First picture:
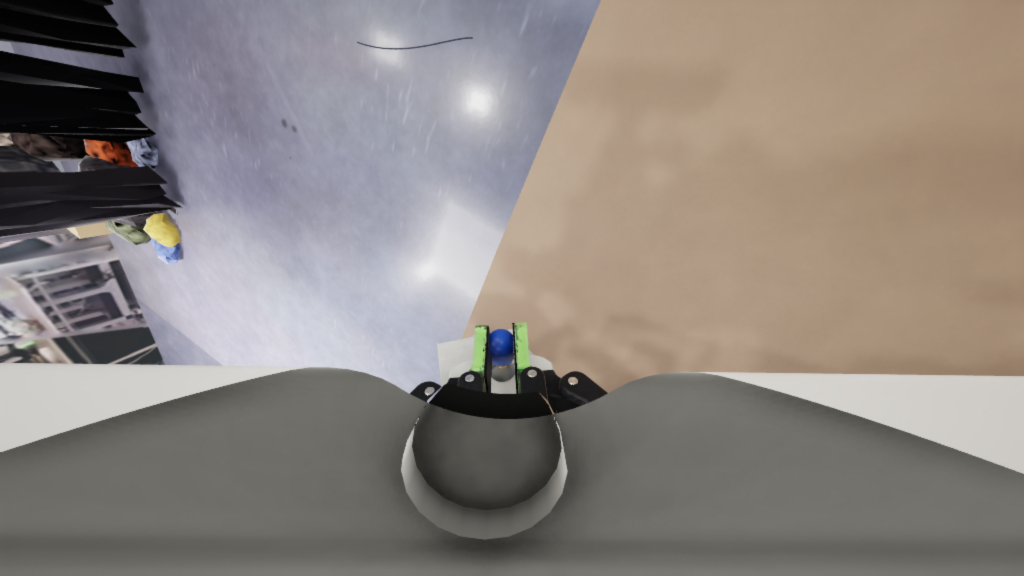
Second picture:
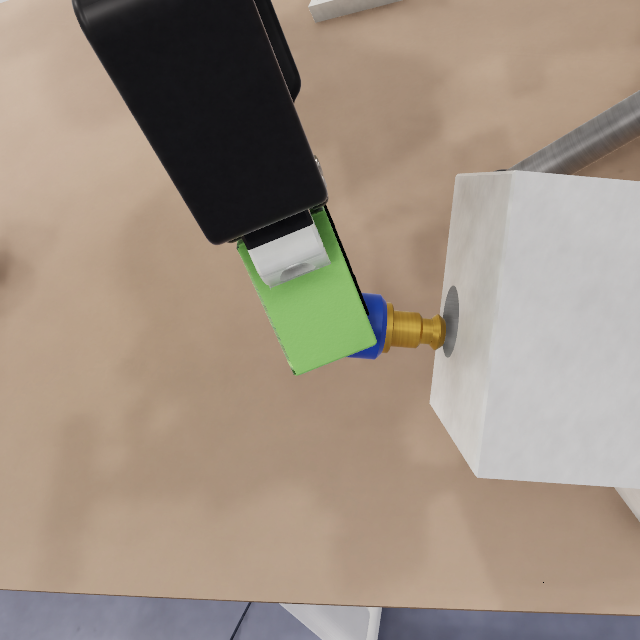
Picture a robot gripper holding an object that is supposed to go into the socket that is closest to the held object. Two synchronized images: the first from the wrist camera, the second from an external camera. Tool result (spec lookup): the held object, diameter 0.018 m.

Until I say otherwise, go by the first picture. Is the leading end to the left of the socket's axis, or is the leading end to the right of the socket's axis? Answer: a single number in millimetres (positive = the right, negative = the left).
0

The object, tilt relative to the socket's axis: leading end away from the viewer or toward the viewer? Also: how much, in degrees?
1° away

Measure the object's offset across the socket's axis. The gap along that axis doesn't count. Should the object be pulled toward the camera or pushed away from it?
pulled

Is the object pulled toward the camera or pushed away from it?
pushed

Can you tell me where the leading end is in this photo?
(501, 362)

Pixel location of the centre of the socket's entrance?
(502, 367)

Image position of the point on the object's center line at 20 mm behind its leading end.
(501, 352)

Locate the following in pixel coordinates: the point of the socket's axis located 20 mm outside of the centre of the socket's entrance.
(502, 357)

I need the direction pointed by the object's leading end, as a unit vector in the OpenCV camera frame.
[-0.01, 0.54, 0.84]

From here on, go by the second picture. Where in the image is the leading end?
(443, 332)

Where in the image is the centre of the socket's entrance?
(450, 321)

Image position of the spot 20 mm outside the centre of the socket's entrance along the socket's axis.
(377, 315)

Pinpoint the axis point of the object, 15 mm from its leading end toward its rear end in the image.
(389, 328)

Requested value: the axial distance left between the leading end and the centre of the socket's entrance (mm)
1

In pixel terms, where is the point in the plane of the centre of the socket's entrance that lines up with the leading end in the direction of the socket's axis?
(448, 333)

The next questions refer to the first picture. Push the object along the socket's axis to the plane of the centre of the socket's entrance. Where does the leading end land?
(501, 363)

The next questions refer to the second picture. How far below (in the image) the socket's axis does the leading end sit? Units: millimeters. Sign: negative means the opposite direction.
3
